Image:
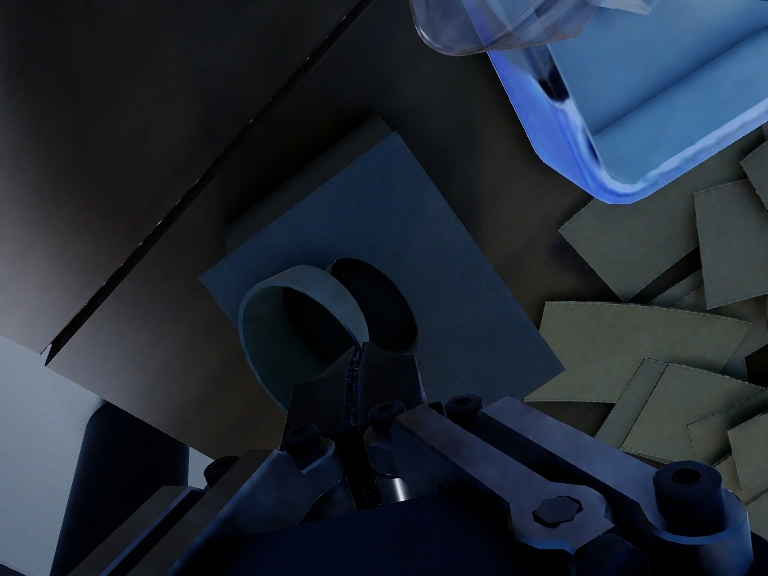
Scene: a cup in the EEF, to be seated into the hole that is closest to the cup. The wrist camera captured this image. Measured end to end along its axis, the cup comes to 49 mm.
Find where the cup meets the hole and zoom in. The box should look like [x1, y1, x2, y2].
[180, 180, 440, 440]
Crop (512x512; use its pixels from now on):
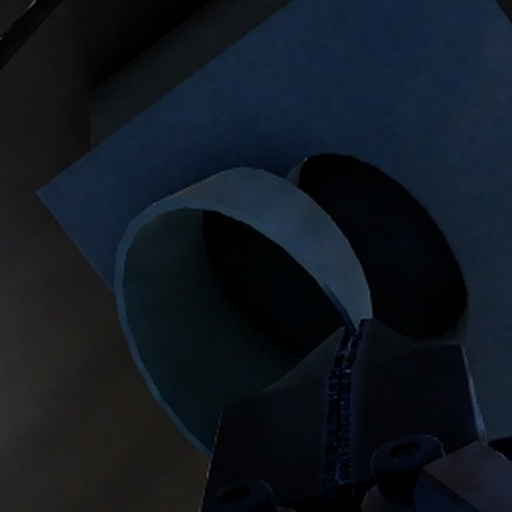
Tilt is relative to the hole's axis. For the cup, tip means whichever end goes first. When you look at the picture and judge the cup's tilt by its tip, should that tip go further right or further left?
The tip should go further right.
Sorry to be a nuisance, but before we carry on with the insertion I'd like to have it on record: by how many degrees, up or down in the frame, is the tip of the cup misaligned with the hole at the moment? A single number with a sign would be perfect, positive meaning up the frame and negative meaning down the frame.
+3.2°
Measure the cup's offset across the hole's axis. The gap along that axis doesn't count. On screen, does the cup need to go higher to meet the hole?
No
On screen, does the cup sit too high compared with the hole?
Yes
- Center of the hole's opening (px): (373, 267)
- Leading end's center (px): (286, 266)
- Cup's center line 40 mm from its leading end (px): (256, 339)
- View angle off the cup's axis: 14.6°
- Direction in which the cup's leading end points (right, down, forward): [0.02, -0.20, 0.98]
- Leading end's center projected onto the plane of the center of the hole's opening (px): (293, 256)
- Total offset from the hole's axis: 13 mm
